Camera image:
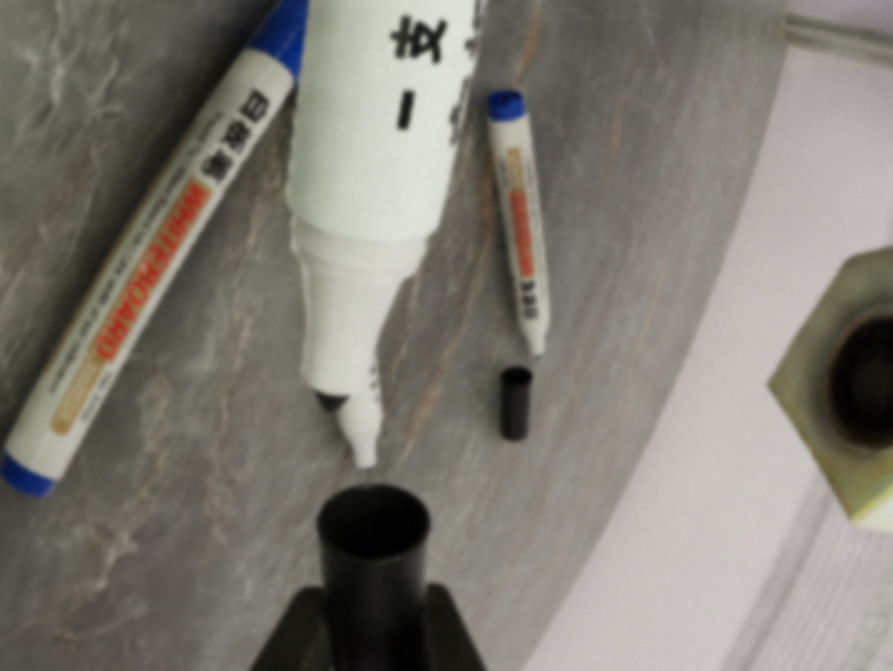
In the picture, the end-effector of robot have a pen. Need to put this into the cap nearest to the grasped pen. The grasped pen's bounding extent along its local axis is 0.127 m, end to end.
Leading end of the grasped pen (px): (329, 410)
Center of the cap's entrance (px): (373, 520)
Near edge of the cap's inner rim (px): (376, 556)
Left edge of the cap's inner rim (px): (323, 522)
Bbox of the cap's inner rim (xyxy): [323, 487, 423, 556]
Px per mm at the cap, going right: 8.2
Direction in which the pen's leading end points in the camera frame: [-0.15, 0.85, 0.50]
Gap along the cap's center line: 17 mm
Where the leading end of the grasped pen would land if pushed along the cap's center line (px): (336, 524)
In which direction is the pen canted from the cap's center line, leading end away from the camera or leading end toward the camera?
Away
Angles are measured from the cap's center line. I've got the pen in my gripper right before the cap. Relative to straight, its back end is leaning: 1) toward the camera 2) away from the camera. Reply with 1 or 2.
1
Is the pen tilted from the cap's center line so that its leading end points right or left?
Left
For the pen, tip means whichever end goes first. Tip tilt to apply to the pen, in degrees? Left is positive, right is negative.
-10°
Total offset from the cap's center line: 5 mm
